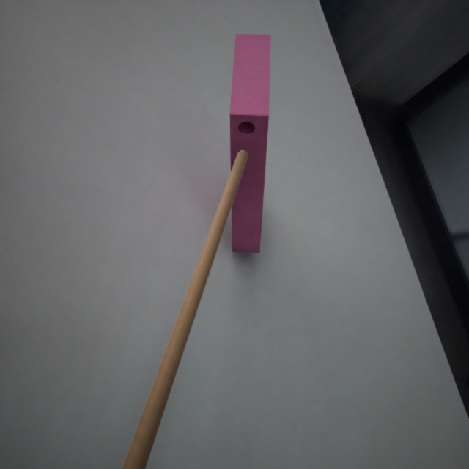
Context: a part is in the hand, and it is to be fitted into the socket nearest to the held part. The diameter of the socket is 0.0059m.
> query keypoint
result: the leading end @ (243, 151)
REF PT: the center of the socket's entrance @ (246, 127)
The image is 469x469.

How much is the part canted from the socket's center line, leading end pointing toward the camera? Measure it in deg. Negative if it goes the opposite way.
4

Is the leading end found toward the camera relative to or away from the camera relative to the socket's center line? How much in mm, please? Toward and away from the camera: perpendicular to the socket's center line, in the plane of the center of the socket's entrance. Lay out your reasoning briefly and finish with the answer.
Leading end at (243, 151), socket at (246, 127)
Gap along the axis ≈ 6.7 mm
Pushed straight in, it lands at (244, 137)
Its miss has a component of 9.9 px away from the camera
Scale that way ≈ 1.99 px/mm
Offset = 9.9 / 1.99 = 5.0 mm
So: Away, 5.0 mm

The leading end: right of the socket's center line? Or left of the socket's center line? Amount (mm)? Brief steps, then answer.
Leading end at (243, 151), socket at (246, 127)
Gap along the axis ≈ 6.7 mm
Pushed straight in, it lands at (244, 137)
Its miss has a component of 1.4 px left
Scale that way ≈ 2.84 px/mm
Offset = 1.4 / 2.84 = 0.5 mm
So: Left, 0.5 mm

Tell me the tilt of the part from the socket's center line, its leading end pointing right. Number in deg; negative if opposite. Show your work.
Leading end at (243, 151)
50 mm back along its center line: (200, 276)
If it were straight, that would be at (236, 277)
The difference has a component of 36.9 px left
At about 3.3 px/mm, that's 36.9 / 3.3 = 11.2 mm
Its rear end leans asin(11.2 / 50) = 13° that way, so its leading end points right
So: 13

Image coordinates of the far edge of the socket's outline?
(246, 133)

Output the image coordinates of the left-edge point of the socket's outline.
(238, 127)

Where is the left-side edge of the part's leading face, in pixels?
(238, 150)

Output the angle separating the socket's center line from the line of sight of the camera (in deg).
46°

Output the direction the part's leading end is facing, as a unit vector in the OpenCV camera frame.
[0.27, -0.84, 0.48]
